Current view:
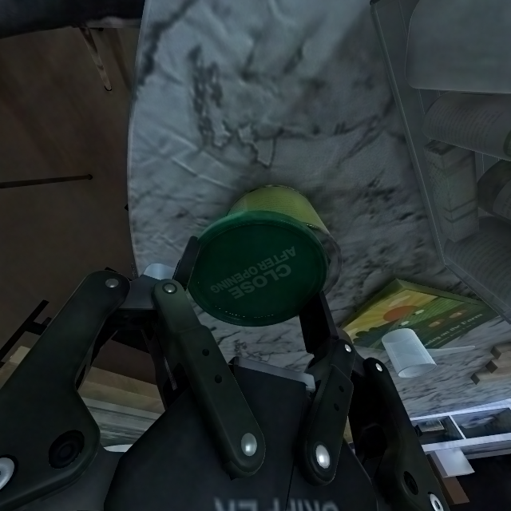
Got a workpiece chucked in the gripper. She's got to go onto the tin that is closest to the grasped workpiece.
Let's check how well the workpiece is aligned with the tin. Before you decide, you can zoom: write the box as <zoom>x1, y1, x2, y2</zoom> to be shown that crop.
<zoom>120, 120, 410, 410</zoom>
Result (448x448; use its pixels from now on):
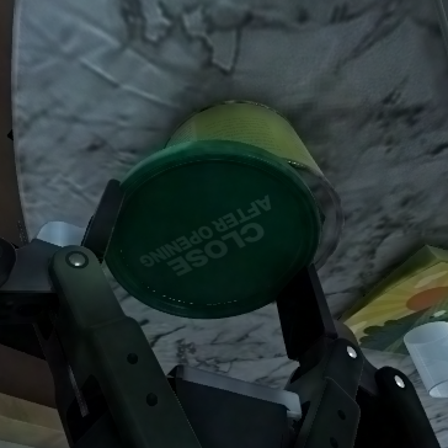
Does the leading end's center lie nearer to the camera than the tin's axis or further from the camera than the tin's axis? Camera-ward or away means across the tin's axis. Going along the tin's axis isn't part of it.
Nearer
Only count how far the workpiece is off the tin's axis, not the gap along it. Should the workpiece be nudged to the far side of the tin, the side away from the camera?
Yes
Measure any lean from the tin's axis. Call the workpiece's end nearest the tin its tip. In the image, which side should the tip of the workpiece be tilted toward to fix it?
Left
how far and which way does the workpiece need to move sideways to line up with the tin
16.6 mm right
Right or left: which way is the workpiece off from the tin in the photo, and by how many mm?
Left, 16.6 mm
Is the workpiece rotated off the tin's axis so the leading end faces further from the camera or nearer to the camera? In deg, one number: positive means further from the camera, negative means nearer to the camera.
4
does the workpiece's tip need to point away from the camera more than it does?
no
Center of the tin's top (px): [250, 241]
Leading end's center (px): [210, 238]
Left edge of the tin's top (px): [158, 260]
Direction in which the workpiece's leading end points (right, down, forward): [-0.04, -0.57, 0.82]
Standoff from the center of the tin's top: 6.4 mm
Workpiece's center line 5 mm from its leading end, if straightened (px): [211, 246]
